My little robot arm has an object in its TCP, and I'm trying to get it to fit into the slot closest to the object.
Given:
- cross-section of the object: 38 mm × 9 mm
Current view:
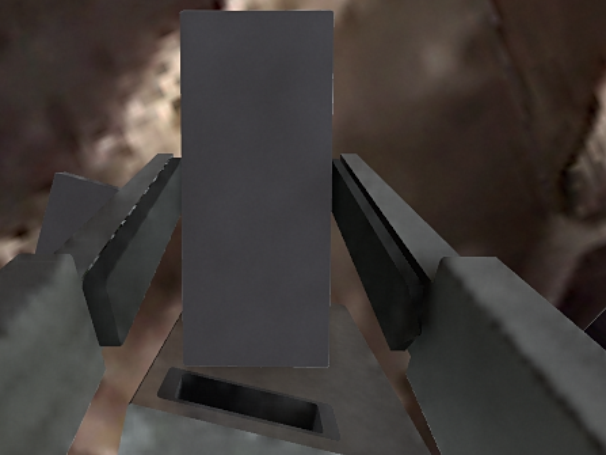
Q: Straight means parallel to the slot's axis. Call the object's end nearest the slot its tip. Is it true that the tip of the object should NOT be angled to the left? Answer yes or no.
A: no

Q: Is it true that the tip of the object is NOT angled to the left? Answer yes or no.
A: yes

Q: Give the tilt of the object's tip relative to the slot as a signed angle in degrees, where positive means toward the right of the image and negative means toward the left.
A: +12°

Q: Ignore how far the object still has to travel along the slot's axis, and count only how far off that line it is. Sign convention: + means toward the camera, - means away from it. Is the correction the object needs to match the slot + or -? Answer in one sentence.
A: The correction is +.

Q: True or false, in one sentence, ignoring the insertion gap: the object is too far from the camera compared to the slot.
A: True, it is too far from the camera.

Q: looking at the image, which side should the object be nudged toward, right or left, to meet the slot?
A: right

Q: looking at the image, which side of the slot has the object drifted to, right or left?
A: left

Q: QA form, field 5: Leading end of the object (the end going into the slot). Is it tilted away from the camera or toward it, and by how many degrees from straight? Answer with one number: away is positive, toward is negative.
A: 3°

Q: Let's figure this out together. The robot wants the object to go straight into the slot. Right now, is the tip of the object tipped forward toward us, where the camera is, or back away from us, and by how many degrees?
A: Back away from us, 3 degrees.

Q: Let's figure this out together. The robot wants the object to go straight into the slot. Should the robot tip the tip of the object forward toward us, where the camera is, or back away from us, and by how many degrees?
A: Forward toward us, 3 degrees.
